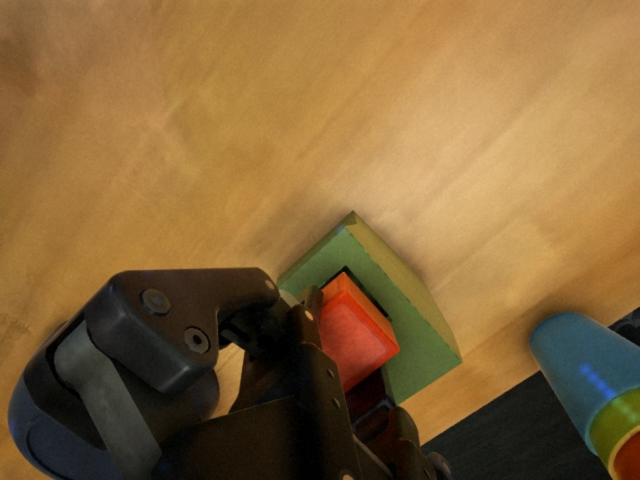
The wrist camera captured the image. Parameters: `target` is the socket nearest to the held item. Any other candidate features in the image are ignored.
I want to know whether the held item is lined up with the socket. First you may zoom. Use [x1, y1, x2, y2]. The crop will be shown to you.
[300, 220, 470, 390]
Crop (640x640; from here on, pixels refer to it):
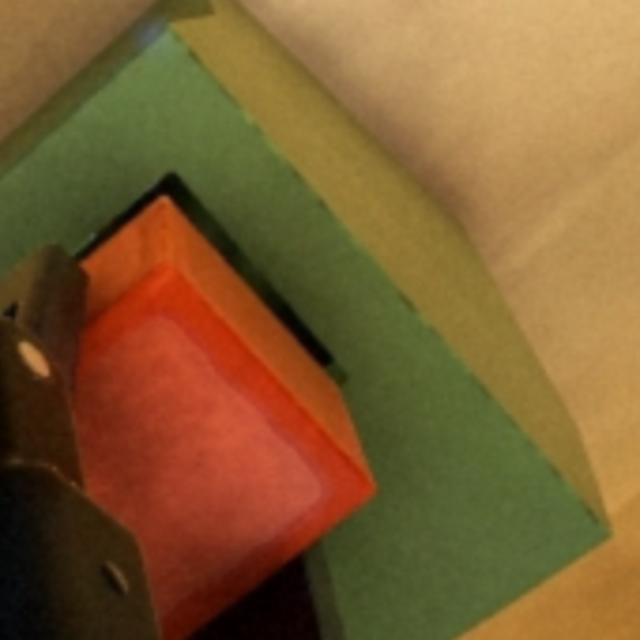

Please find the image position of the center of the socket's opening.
[159, 354]

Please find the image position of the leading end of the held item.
[148, 374]

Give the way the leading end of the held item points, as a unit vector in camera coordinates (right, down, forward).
[0.04, -0.16, 0.99]

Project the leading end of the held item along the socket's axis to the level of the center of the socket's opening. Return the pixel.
[163, 353]

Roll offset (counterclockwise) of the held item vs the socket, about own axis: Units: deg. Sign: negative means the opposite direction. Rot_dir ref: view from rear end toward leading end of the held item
-1

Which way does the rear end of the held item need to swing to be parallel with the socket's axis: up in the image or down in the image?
up

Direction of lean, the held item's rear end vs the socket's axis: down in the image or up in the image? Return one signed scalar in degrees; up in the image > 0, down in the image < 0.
-5

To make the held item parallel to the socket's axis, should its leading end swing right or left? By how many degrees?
14° right

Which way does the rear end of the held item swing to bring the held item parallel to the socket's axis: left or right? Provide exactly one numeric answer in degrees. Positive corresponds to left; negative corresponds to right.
14

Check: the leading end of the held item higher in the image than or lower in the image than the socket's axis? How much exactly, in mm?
0.1 mm higher
